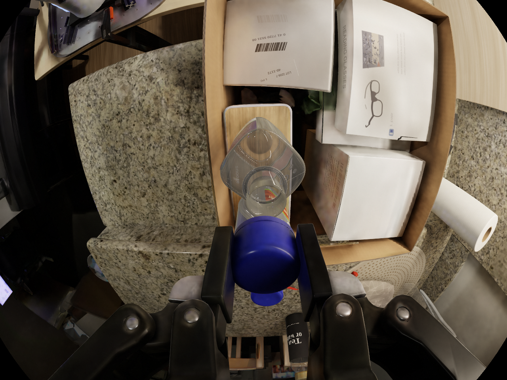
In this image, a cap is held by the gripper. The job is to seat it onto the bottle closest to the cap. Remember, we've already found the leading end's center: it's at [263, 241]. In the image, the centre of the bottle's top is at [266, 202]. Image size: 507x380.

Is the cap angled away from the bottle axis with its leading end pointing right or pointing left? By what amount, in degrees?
Right, 1°

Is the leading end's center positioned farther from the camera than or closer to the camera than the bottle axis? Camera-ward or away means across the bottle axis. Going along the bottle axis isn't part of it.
Farther

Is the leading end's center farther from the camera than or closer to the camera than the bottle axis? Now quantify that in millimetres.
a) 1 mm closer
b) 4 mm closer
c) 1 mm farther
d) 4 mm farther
d

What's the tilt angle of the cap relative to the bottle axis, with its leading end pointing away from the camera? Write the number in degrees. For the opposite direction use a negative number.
2

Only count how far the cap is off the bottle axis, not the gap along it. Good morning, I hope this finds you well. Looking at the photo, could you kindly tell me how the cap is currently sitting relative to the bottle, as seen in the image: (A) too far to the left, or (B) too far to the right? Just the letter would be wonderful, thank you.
A

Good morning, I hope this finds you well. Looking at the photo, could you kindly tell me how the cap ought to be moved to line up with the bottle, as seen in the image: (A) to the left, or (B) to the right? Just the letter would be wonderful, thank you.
B

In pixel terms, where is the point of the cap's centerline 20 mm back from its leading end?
[265, 271]

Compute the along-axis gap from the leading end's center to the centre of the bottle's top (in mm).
33 mm

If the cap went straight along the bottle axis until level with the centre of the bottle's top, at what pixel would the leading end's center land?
[261, 207]
